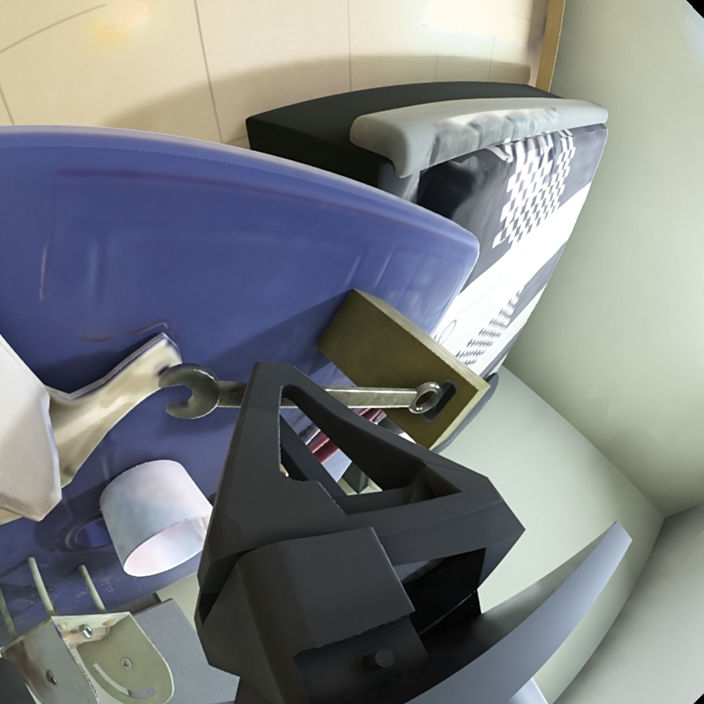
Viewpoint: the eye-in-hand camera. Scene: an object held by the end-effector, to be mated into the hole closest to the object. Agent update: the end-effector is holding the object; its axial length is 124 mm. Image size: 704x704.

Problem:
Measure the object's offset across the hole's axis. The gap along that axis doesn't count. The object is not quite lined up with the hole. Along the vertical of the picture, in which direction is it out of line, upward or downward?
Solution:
Upward
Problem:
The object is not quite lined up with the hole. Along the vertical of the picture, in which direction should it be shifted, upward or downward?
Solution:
Downward
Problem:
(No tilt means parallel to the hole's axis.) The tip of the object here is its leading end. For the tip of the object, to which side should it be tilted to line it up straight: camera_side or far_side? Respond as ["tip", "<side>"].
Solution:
["tip", "far_side"]
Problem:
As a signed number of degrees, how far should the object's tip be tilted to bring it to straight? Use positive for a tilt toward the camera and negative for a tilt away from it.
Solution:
-26°
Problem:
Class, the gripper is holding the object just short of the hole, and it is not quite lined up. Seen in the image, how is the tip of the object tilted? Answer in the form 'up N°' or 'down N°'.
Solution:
down 11°
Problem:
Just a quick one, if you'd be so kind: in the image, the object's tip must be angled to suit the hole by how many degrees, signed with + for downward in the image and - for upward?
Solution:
-11°
